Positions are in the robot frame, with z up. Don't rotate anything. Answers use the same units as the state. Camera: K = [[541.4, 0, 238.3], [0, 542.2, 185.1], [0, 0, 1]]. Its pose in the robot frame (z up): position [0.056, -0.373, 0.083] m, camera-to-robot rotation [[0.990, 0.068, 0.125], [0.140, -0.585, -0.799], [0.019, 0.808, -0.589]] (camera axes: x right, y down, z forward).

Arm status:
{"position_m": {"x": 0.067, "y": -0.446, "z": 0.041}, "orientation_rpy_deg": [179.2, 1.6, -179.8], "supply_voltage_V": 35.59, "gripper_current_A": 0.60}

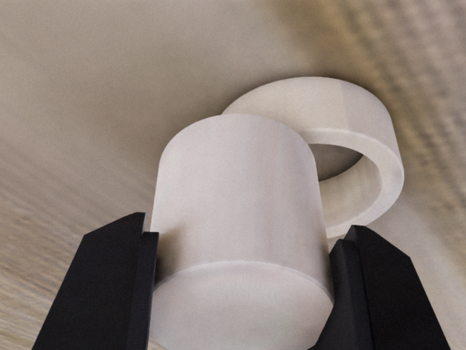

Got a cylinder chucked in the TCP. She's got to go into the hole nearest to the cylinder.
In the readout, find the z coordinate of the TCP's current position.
0.041
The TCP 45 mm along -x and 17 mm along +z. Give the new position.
{"x": 0.022, "y": -0.446, "z": 0.058}
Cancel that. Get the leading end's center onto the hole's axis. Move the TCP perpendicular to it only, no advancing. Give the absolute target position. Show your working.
Now at {"x": 0.067, "y": -0.446, "z": 0.041}
Move by {"x": 0.017, "y": -0.013, "z": 0.000}
x: 0.067 + 0.017 = 0.084
y: -0.446 - 0.013 = -0.459
z: 0.041 + 0.000 = 0.041
Answer: {"x": 0.084, "y": -0.459, "z": 0.041}
